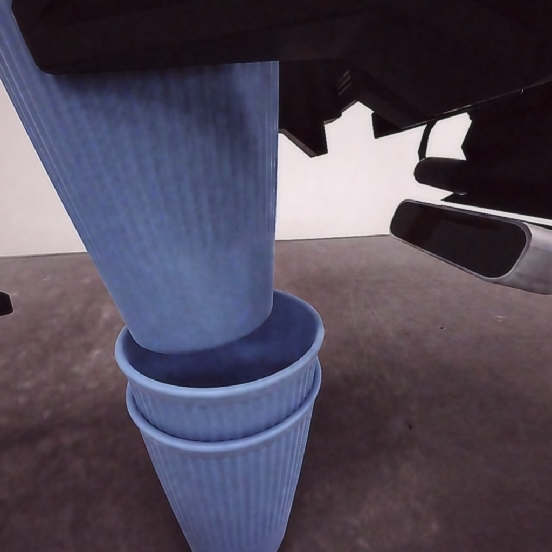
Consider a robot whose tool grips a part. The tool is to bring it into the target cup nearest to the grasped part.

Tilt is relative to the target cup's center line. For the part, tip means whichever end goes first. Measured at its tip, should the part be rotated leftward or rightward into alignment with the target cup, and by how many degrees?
Leftward, 6°
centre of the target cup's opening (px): [225, 321]
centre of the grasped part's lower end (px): [206, 313]
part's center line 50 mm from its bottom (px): [179, 188]
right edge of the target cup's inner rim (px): [311, 311]
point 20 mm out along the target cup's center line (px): [222, 277]
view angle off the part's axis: 64°
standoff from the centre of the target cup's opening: 4.2 mm
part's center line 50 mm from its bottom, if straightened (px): [194, 187]
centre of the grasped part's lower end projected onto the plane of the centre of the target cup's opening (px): [206, 322]
